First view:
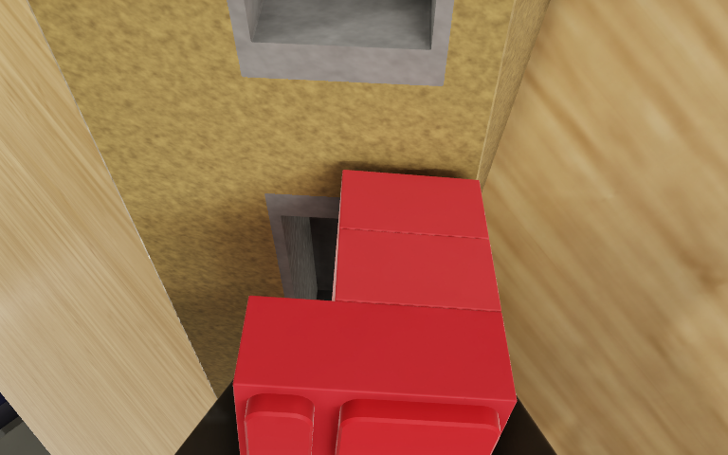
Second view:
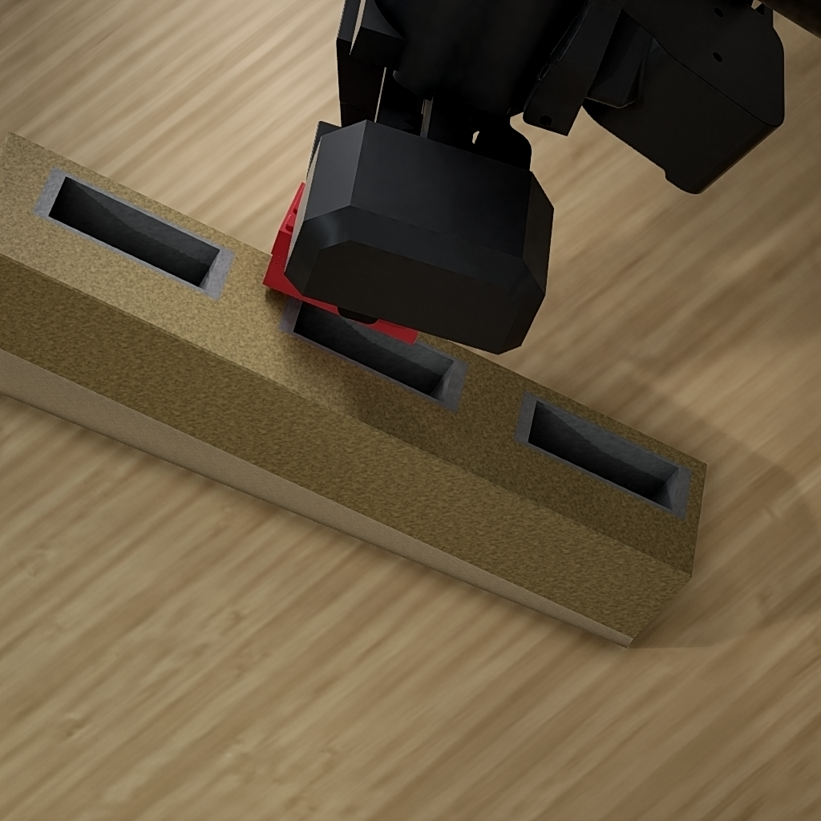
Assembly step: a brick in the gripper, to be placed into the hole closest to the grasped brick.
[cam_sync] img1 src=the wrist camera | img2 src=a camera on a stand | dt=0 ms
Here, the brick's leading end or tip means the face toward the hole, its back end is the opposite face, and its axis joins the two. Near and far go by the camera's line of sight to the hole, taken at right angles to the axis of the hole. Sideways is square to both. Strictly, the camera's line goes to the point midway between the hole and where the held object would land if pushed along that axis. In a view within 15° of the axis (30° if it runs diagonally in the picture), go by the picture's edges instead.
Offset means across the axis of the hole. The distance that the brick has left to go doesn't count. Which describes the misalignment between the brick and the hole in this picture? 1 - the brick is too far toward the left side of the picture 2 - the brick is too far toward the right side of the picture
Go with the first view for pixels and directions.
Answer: 2
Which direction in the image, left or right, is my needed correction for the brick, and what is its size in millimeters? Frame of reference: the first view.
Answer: Left, 5.7 mm
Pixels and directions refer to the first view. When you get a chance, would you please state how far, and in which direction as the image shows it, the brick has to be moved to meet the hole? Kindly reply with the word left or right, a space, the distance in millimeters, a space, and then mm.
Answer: left 5.7 mm
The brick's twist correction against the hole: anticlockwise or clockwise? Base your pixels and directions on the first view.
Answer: The twist correction is anticlockwise.
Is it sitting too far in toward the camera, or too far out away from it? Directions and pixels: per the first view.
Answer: Too far in toward the camera
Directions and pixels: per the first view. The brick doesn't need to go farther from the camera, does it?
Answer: Yes, it does.
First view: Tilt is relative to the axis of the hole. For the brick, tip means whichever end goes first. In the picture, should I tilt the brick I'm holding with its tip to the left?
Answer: No
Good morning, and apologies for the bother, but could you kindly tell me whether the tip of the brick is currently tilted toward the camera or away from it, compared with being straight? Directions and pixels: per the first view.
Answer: Away
